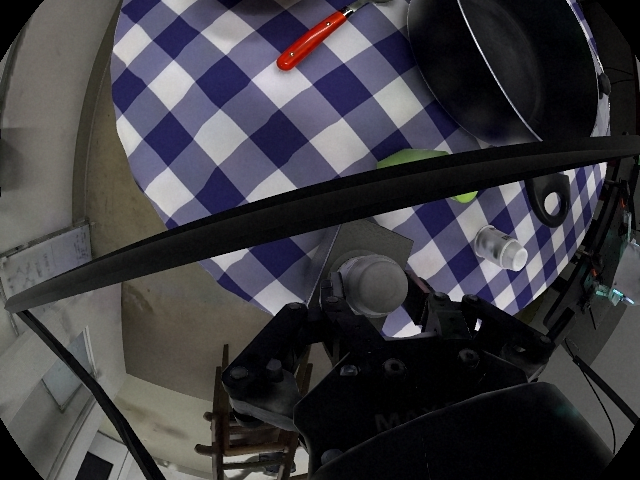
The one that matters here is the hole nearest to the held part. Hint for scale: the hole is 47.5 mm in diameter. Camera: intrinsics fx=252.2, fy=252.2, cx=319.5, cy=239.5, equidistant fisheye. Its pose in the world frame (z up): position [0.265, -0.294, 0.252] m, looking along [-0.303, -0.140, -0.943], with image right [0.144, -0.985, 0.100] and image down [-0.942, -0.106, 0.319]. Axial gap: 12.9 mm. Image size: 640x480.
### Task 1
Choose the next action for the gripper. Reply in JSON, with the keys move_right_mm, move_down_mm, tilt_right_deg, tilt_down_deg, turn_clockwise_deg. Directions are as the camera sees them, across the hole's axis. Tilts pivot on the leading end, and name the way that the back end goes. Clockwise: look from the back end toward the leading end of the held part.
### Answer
{"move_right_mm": 2.2, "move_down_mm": -0.1, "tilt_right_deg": 5, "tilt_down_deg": 1, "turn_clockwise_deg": 0}
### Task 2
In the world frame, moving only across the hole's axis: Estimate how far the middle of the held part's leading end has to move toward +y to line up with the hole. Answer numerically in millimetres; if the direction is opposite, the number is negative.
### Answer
-2.2
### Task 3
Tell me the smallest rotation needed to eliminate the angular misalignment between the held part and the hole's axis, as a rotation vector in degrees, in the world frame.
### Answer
[5, -1, -2]
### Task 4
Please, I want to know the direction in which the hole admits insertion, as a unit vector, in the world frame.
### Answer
[-0.44, -0.06, -0.90]
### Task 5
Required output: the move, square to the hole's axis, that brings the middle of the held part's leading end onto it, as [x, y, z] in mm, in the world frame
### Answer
[0.3, -2.2, 0.0]
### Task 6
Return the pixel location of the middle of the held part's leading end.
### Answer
x=362, y=284
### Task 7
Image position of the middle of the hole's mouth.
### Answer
x=360, y=283
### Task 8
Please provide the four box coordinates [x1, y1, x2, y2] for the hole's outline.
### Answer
[333, 256, 386, 311]
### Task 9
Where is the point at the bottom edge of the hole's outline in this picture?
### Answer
x=360, y=311
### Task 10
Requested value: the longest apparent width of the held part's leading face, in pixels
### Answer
56
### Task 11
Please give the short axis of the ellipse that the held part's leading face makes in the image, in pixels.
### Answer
55
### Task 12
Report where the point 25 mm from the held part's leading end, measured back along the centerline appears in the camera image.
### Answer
x=368, y=285
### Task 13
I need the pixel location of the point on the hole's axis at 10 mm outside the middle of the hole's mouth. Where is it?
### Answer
x=363, y=284
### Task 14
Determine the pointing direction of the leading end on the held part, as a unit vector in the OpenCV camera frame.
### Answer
[0.00, 0.15, 0.99]
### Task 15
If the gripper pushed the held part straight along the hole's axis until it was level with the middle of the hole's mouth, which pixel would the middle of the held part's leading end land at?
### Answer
x=358, y=283
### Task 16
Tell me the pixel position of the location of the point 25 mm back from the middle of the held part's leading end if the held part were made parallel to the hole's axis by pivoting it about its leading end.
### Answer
x=371, y=285
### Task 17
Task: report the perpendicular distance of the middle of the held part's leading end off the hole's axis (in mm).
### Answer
2.2
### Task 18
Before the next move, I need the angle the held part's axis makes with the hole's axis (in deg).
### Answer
5.4
